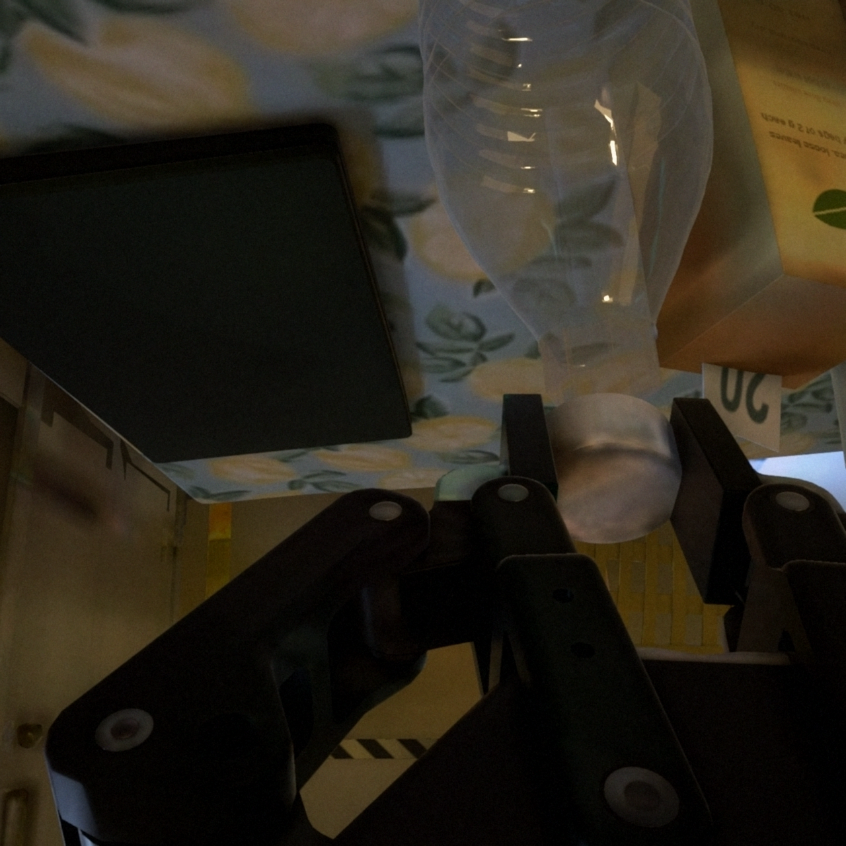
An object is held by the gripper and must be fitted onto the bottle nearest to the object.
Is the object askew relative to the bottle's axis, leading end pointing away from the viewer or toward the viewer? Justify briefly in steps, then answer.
If it were straight, the object would be seen about 70° from end-on
It's seen about 44° from end-on
Its tail end leans 70 - 44 = 26° toward the viewer, so its leading end points away from the viewer
So: away
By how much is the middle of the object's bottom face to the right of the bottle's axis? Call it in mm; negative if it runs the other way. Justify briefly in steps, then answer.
Leading end at (600, 444), bottle at (604, 390)
Gap along the axis ≈ 10.7 mm
Pushed straight on, it lands at (593, 394)
Its miss has a component of 10.8 px to the left
Scale that way ≈ 5.12 px/mm
Offset = 10.8 / 5.12 = 2.1 mm
So: -2.1
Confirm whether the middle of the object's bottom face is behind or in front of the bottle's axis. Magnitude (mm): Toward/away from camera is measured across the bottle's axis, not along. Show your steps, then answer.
Leading end at (600, 444), bottle at (604, 390)
Gap along the axis ≈ 10.7 mm
Pushed straight on, it lands at (593, 394)
Its miss has a component of 3.2 px away from the viewer
Scale that way ≈ 1.98 px/mm
Offset = 3.2 / 1.98 = 1.6 mm
So: behind, 1.6 mm
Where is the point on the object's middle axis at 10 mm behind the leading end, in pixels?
(605, 481)
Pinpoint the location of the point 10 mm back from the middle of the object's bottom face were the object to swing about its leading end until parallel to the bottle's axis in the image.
(607, 493)
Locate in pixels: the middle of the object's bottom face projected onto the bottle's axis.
(611, 440)
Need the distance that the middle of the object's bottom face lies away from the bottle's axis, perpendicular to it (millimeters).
2.7 mm
